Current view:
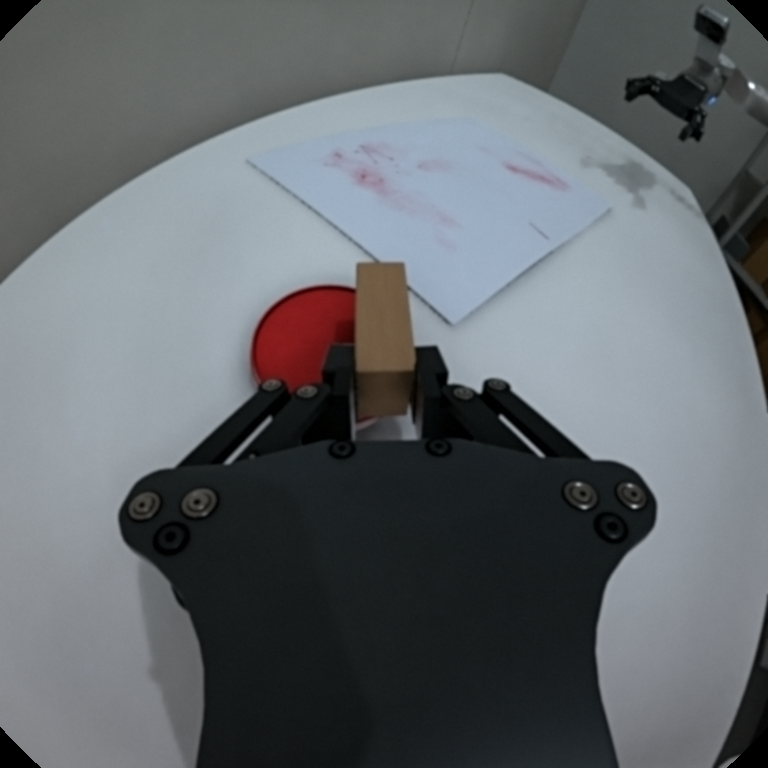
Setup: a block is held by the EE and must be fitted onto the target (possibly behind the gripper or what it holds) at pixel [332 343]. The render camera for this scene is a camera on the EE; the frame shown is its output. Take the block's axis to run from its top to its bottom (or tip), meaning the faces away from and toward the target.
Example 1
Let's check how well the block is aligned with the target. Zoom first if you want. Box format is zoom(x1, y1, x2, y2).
zoom(170, 100, 580, 510)
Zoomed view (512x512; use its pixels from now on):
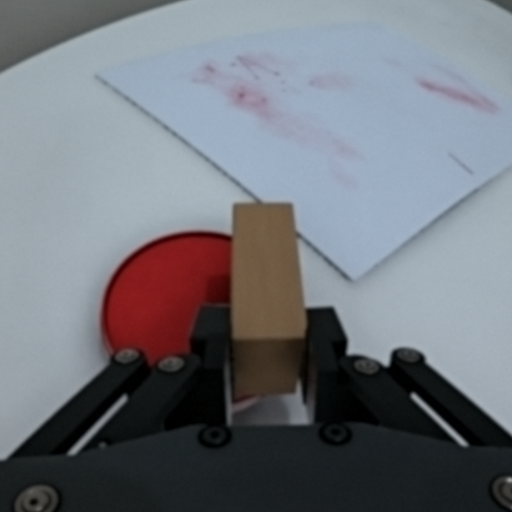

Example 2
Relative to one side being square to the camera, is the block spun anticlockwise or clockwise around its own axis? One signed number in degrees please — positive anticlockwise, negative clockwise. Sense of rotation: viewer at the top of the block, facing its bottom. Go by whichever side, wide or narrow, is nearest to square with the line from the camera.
4

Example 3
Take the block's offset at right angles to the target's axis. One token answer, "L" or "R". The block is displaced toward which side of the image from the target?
R

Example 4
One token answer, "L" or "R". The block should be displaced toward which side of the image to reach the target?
L

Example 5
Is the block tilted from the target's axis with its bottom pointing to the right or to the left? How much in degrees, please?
8° right

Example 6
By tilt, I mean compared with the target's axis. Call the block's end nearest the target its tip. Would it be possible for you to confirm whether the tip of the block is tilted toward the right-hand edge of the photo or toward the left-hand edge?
It is tilted toward the right-hand edge.

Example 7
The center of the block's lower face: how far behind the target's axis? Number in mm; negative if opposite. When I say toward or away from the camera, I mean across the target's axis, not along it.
-6

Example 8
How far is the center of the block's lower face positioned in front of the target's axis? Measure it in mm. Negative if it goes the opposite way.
6

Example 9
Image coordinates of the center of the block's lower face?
(263, 327)

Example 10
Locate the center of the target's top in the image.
(202, 304)

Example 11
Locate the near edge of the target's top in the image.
(180, 398)

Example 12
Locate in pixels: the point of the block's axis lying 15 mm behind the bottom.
(264, 296)

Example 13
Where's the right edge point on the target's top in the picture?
(302, 324)

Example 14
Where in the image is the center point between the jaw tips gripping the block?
(266, 326)

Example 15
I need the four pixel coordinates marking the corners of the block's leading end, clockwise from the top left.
(234, 270), (286, 269), (296, 395), (234, 396)

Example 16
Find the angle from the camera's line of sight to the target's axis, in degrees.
34

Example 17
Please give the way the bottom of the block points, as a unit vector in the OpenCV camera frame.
[-0.03, 0.50, 0.87]

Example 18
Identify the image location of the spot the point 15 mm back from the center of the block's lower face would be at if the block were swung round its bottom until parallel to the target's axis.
(272, 298)

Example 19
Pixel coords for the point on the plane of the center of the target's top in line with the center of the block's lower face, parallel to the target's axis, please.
(261, 332)
